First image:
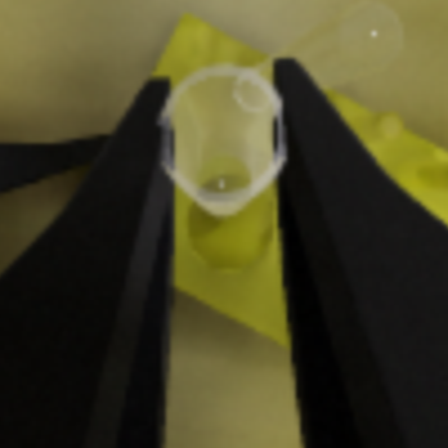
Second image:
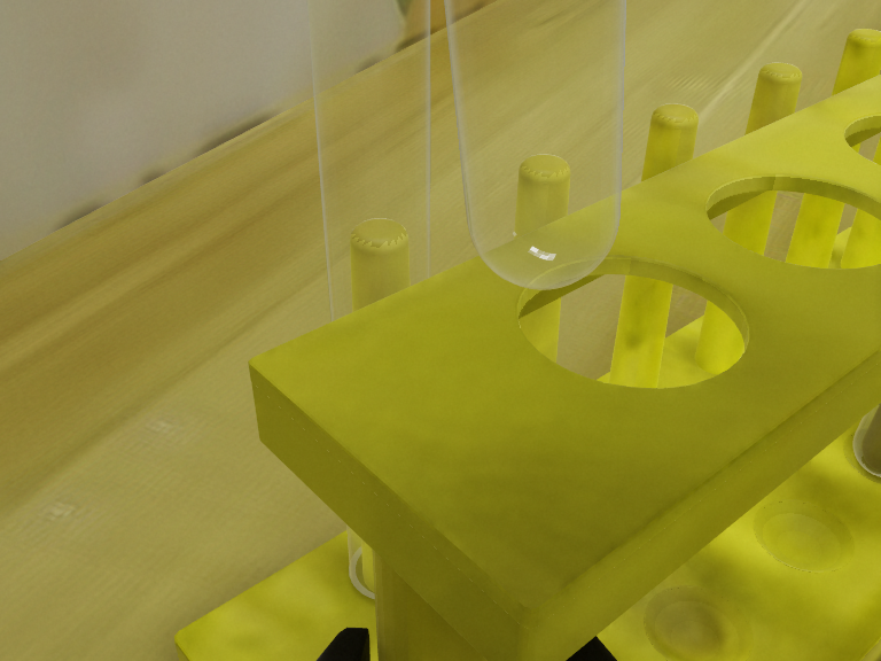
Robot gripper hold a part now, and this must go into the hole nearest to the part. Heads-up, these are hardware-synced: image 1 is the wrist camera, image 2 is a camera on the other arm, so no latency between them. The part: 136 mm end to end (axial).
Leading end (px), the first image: (223, 185)
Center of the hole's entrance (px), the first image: (231, 221)
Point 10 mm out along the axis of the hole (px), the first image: (237, 223)
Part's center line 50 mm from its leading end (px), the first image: (223, 174)
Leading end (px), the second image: (545, 273)
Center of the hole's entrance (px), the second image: (631, 316)
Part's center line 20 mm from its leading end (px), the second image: (538, 88)
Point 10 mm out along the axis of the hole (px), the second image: (643, 229)
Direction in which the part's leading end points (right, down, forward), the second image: [0.10, 0.75, 0.65]
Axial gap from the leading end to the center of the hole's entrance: 5 mm
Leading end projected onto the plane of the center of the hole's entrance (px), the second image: (542, 312)
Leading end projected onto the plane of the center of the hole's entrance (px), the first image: (221, 185)

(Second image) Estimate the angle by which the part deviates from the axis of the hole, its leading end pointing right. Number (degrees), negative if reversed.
5

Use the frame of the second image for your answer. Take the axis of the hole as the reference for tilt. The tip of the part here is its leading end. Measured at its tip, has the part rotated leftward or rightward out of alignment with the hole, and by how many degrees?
Rightward, 5°

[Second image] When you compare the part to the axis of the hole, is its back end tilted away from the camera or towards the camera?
Towards

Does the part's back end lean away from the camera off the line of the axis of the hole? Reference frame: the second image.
No
